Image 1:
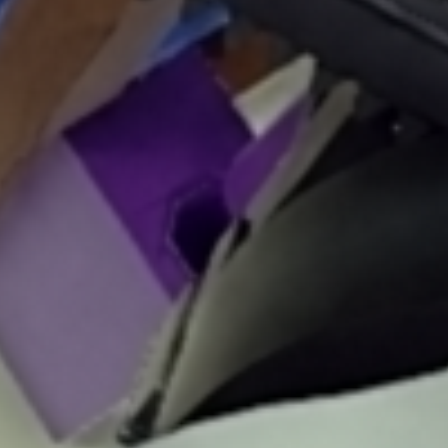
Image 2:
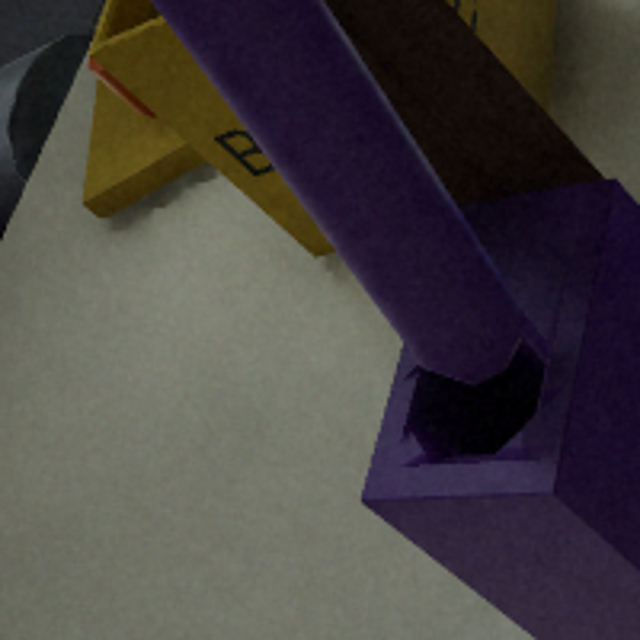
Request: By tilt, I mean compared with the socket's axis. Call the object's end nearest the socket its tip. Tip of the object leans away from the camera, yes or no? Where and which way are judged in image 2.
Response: Yes

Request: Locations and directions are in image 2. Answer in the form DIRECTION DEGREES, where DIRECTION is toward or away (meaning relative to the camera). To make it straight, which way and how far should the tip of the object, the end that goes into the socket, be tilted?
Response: toward 6

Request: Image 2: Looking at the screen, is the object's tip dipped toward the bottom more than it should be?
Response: Yes

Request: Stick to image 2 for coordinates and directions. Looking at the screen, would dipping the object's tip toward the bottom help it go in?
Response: No

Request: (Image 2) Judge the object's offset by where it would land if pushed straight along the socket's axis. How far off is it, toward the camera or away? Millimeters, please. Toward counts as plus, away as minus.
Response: +2.3 mm

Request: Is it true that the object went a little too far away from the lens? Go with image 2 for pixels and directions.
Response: No

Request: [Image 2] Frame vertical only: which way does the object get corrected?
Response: Toward the bottom

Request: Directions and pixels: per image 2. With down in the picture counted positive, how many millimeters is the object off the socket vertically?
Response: -2.5 mm
